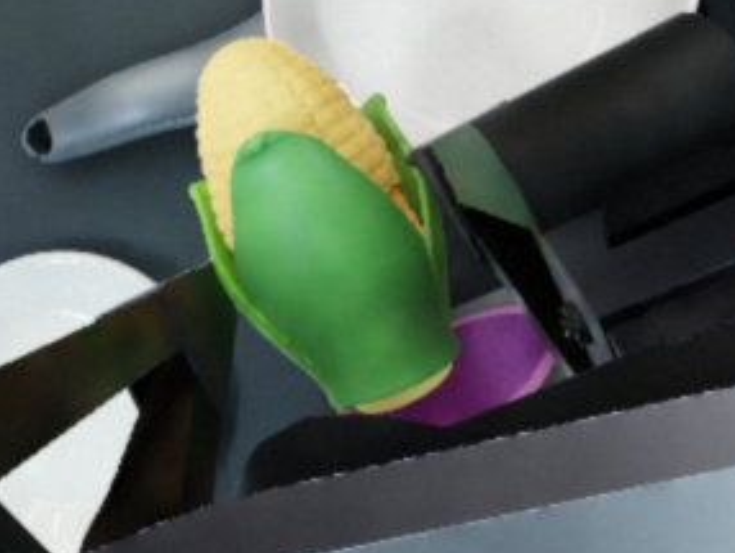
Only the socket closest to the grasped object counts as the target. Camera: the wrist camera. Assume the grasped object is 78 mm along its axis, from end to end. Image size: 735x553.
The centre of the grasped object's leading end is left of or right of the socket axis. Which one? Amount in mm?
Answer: Left, 9.7 mm
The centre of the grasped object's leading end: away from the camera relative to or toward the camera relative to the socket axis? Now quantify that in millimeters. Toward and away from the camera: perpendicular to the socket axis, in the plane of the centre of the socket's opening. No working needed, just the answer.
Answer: Toward, 3.1 mm
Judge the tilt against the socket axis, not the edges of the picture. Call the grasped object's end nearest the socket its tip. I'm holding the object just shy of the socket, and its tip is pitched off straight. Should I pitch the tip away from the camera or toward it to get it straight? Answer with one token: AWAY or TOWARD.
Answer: AWAY
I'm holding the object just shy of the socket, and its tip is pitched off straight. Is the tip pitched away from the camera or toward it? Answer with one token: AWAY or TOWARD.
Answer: TOWARD
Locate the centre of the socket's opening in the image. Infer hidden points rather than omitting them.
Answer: [448, 370]
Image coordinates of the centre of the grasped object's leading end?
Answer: [404, 384]
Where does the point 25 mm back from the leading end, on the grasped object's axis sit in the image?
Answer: [351, 279]
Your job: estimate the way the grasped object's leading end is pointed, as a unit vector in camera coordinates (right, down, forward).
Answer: [0.45, 0.89, 0.11]
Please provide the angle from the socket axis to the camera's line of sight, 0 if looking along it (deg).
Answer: 65 degrees
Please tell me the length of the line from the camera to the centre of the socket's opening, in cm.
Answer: 15.3 cm
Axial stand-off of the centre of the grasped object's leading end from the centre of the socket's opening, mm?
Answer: 3.0 mm
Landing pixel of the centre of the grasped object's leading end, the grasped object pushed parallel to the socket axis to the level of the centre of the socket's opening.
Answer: [410, 396]
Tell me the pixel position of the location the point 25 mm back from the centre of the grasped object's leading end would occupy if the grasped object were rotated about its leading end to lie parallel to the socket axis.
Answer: [351, 281]
